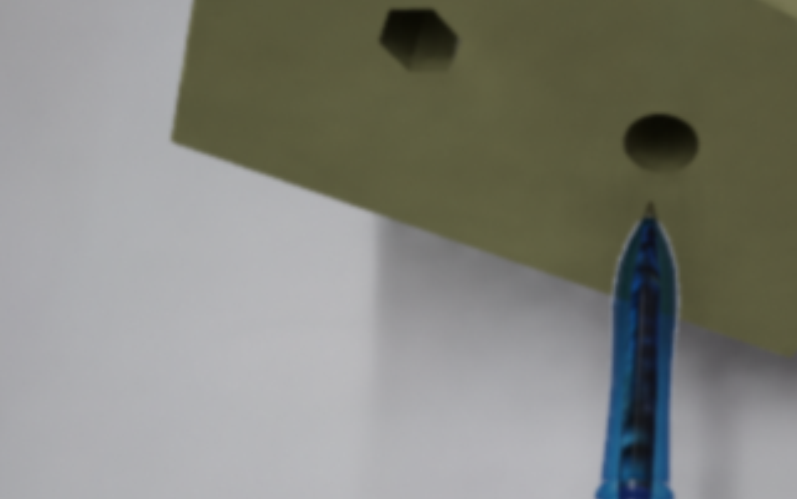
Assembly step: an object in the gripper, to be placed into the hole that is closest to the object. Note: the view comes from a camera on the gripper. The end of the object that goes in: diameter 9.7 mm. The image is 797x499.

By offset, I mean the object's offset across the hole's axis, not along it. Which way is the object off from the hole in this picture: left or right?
left

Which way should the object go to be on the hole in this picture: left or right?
right

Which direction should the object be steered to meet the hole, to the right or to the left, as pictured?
It should be steered to the right.

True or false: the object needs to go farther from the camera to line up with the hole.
True

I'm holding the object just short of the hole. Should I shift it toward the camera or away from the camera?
I should shift it away from the camera.

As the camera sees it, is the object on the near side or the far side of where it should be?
the near side
